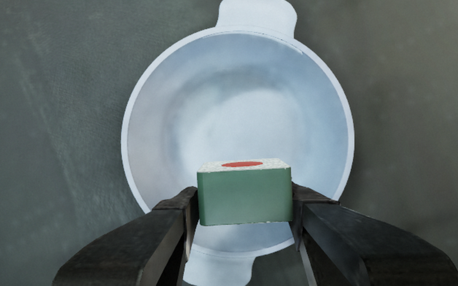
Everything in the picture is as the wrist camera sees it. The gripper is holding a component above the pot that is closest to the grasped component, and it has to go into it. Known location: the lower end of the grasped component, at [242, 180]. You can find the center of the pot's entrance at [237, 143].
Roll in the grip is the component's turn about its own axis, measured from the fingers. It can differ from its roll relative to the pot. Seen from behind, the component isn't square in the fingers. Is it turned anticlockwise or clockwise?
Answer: anticlockwise
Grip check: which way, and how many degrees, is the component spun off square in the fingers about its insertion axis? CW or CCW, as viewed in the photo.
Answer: CCW 2°
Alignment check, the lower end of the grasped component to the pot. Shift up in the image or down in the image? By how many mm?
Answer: up, 18.5 mm
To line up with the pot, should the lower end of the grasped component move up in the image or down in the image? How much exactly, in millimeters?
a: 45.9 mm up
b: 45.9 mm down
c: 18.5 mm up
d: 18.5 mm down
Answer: c
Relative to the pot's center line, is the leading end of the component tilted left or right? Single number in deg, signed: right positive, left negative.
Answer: 0
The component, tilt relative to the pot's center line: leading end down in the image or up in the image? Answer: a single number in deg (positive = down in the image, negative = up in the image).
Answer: 0
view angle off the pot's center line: 3°
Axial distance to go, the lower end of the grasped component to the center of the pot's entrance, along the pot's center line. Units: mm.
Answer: Unclear from nearly end-on: about 0 to 14 mm. A side view would help.
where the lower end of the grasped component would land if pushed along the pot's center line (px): [241, 178]
